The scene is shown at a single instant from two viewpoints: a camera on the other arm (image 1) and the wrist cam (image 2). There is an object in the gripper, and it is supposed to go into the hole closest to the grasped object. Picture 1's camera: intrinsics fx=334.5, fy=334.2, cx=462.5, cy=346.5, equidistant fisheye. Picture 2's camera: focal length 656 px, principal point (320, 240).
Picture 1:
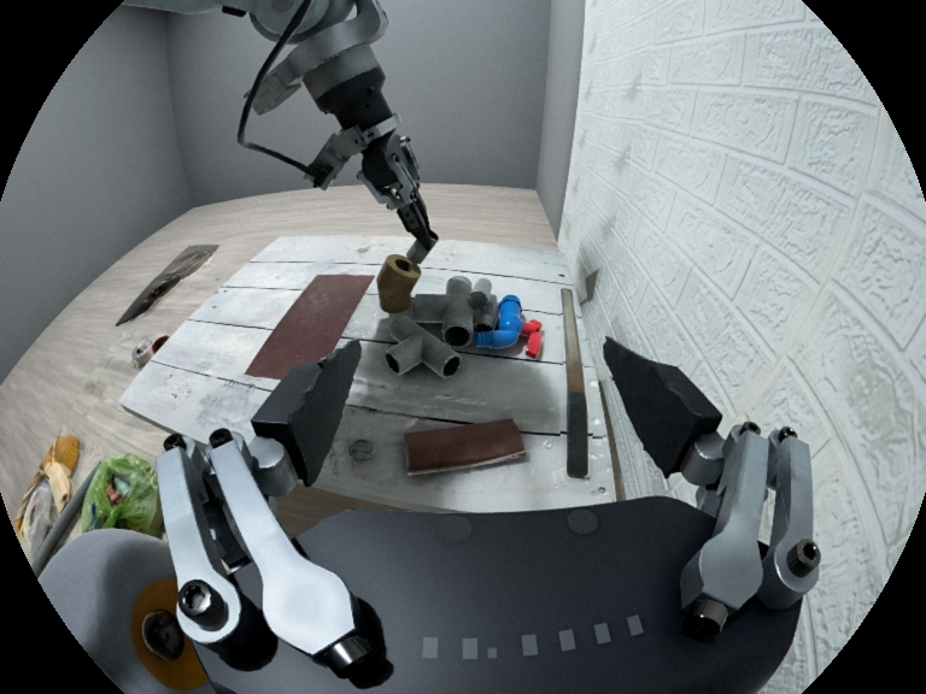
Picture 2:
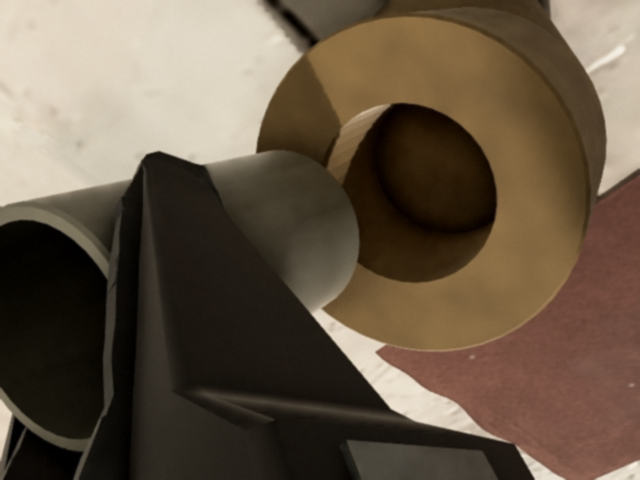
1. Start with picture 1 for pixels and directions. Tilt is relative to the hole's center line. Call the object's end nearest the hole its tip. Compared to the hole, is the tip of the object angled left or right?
Left.
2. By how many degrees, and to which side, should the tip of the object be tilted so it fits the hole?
6° to the right
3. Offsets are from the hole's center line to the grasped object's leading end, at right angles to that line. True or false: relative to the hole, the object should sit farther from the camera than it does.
False
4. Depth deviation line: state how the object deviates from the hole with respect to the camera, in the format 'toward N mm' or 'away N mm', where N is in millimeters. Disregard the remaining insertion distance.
away 12.8 mm
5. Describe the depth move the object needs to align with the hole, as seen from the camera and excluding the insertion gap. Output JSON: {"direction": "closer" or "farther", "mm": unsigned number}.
{"direction": "closer", "mm": 12.8}
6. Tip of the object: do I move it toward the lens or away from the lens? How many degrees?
Toward the lens, 2°
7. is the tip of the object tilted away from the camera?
yes
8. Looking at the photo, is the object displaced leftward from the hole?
No
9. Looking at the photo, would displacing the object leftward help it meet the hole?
Yes
